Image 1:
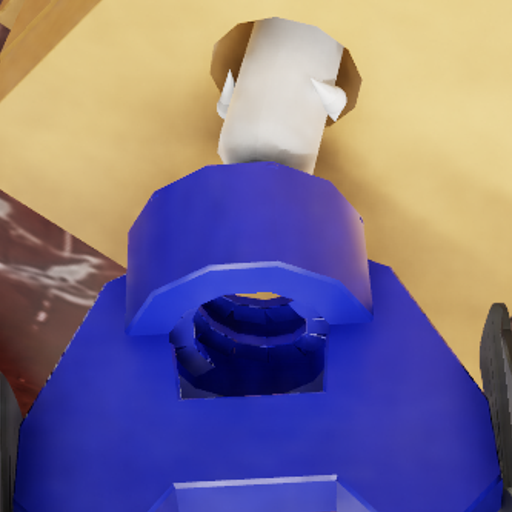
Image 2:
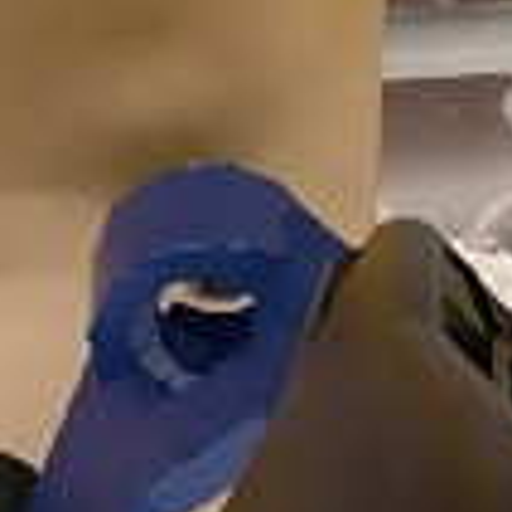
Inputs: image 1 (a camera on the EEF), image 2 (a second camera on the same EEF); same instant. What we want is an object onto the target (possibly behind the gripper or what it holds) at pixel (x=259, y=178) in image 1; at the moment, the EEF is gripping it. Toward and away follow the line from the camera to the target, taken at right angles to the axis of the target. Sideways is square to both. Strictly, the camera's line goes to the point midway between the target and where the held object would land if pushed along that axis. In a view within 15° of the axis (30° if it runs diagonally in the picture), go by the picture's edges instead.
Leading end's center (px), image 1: (246, 241)
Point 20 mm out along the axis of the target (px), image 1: (210, 356)
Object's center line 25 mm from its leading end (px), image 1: (255, 473)
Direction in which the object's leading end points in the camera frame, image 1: [-0.01, -0.72, 0.70]
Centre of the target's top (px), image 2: (227, 276)
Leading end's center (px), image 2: (208, 258)
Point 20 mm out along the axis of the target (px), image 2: (271, 382)
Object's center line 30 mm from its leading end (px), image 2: (216, 494)
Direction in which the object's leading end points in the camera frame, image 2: [-0.01, -0.51, 0.86]
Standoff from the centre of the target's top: 3.7 mm
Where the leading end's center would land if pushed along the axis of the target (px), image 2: (202, 241)
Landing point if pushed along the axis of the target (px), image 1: (254, 211)
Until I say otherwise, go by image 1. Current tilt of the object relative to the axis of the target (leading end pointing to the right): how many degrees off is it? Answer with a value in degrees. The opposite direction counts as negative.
-13
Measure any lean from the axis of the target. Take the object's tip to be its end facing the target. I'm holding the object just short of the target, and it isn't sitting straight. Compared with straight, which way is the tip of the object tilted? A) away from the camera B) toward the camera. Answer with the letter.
A
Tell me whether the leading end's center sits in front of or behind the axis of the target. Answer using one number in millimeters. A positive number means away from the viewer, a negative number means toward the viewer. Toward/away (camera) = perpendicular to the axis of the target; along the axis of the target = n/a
4.6
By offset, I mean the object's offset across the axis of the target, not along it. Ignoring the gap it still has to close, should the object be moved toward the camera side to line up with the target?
Yes
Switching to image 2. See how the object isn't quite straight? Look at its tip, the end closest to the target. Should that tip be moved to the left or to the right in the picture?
Left
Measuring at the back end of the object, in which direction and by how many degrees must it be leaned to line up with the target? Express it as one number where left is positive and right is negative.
-12°
